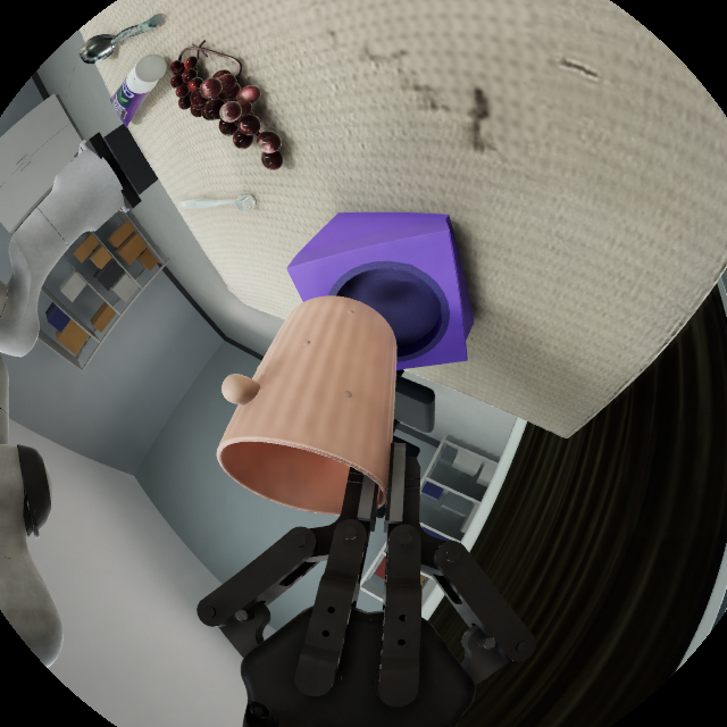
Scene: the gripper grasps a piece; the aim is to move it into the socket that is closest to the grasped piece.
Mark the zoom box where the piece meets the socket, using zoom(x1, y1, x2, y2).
zoom(150, 170, 530, 550)
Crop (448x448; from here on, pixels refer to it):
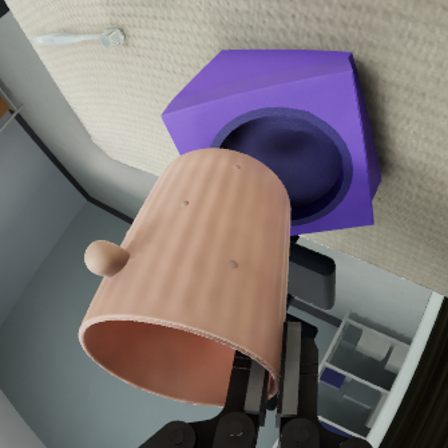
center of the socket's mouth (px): (278, 173)
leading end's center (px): (222, 205)
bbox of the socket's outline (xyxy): [214, 116, 344, 221]
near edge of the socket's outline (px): (292, 116)
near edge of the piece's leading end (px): (229, 148)
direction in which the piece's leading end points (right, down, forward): [0.13, -0.69, 0.71]
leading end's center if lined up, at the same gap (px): (274, 211)
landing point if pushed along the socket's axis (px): (232, 168)
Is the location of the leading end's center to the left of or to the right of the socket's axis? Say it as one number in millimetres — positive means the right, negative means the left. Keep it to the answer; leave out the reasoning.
-28.5
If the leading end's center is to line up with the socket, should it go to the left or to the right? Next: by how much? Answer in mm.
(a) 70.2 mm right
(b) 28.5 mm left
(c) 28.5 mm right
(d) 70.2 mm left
c
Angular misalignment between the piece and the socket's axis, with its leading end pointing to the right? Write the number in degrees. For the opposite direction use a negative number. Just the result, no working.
1
